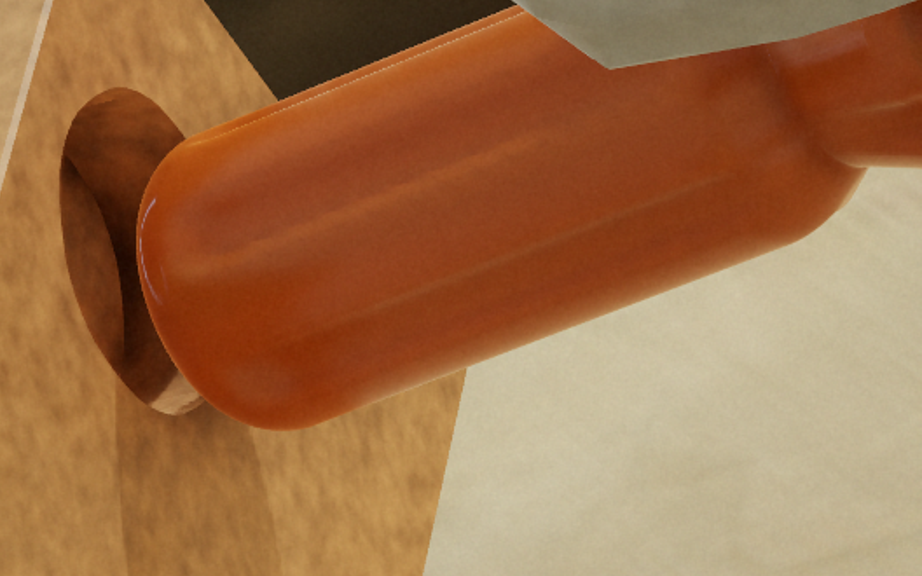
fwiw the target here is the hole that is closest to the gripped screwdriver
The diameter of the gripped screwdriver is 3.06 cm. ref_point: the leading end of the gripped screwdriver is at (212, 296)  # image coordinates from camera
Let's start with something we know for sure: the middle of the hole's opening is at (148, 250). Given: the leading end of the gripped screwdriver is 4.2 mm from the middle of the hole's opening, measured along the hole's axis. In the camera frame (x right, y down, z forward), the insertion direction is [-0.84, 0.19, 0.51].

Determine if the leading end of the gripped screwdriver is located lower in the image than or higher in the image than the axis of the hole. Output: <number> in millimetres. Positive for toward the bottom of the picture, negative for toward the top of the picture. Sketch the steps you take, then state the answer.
Leading end at (212, 296), hole at (148, 250)
Gap along the axis ≈ 4.2 mm
Pushed straight in, it lands at (175, 305)
Its miss has a component of 59.4 px toward the bottom of the picture
Scale that way ≈ 10.34 px/mm
Offset = 59.4 / 10.34 = 5.7 mm
So: 5.7

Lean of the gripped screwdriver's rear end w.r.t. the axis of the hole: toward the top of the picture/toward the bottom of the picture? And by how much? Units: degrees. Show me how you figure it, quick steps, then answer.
Leading end at (212, 296)
50 mm back along its center line: (638, 129)
If it were straight, that would be at (672, 186)
The difference has a component of 63.8 px toward the top of the picture
At about 10.79 px/mm, that's 63.8 / 10.79 = 5.9 mm
Its rear end leans asin(5.9 / 50) = 7° that way, so its leading end points toward the bottom of the picture
So: up, 7 degrees

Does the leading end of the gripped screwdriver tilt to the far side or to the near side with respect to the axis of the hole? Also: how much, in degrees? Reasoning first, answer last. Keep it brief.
If it were straight, the gripped screwdriver would be seen about 61° from end-on
It's seen about 58° from end-on
Its rear end leans 61 - 58 = 3° to the near side, so its leading end points to the far side
So: far side, 3 degrees

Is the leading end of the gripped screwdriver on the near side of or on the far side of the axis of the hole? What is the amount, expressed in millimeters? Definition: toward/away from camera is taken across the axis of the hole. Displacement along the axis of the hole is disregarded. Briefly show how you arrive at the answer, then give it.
Leading end at (212, 296), hole at (148, 250)
Gap along the axis ≈ 4.2 mm
Pushed straight in, it lands at (175, 305)
Its miss has a component of 13.5 px to the far side
Scale that way ≈ 5.01 px/mm
Offset = 13.5 / 5.01 = 2.7 mm
So: far side, 2.7 mm

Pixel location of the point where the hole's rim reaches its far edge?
(226, 232)

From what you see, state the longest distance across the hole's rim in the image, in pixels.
334 px

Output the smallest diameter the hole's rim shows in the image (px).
162 px

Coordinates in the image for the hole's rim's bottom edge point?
(187, 413)

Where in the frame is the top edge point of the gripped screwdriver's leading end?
(166, 164)

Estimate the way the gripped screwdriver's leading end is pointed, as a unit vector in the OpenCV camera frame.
[-0.77, 0.30, 0.56]

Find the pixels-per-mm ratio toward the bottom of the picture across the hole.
10.4

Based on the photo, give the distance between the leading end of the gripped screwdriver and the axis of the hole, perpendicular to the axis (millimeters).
6.3 mm

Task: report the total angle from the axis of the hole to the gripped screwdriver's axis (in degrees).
8 degrees
